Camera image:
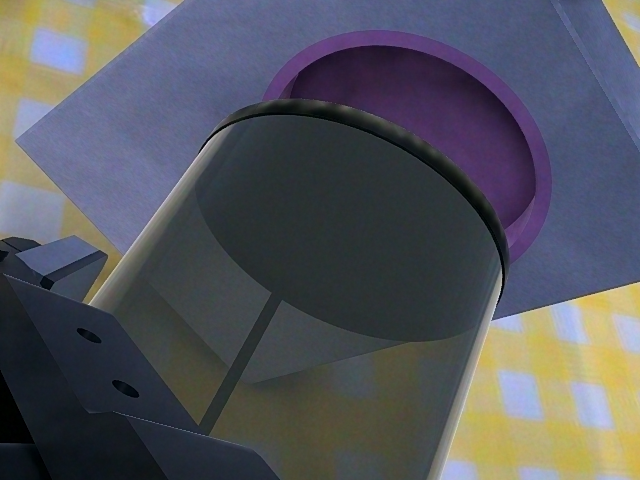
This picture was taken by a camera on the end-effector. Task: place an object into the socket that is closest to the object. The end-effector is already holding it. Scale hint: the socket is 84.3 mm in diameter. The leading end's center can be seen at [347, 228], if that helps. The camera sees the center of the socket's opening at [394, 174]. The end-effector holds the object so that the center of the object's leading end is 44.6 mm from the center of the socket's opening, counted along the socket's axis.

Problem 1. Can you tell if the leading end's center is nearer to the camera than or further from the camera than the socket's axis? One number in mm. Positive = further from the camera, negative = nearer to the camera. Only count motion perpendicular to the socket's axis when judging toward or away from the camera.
-13.3
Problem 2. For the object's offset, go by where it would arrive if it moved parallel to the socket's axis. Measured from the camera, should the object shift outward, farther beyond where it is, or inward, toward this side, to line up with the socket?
Outward
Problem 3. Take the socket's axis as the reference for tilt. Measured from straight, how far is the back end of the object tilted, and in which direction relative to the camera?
10°, away from the camera
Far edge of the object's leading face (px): [309, 299]
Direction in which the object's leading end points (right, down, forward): [0.39, -0.73, 0.56]
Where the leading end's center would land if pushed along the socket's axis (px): [398, 136]
